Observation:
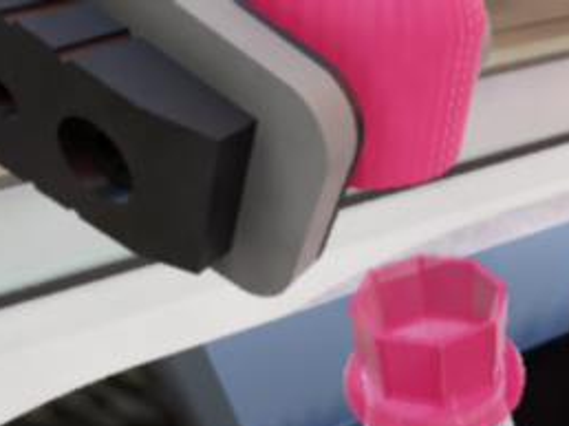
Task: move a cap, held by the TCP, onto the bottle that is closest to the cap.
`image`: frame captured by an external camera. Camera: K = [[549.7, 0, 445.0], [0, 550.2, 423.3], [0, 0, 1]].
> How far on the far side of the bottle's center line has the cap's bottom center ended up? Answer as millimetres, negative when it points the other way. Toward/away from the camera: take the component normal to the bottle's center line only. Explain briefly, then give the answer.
Bottom at (332, 123), bottle at (428, 295)
Gap along the axis ≈ 26.5 mm
Pushed straight on, it lands at (365, 312)
Its miss has a component of 9.7 px nearer to the camera
Scale that way ≈ 3.86 px/mm
Offset = 9.7 / 3.86 = 2.5 mm
=> -2.5
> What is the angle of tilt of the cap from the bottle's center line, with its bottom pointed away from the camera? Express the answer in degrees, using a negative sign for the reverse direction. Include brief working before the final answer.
If it were straight, the cap would be seen about 71° from end-on
It's seen about 69° from end-on
Its tail end leans 71 - 69 = 2° nearer to the camera, so its bottom points further from the camera
=> 2
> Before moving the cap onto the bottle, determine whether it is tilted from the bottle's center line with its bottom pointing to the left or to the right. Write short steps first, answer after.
Bottom at (332, 123)
10 mm back along its center line: (334, 20)
If it were straight, that would be at (314, 18)
The difference has a component of 19.8 px to the right
At about 9.87 px/mm, that's 19.8 / 9.87 = 2.0 mm
Its tail end leans asin(2.0 / 10) = 12° that way, so its bottom points to the left
=> Left
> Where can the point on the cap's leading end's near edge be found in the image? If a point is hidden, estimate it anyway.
(331, 188)
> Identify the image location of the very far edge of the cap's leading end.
(333, 76)
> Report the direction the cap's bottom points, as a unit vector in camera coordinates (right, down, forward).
[-0.17, 0.65, 0.74]
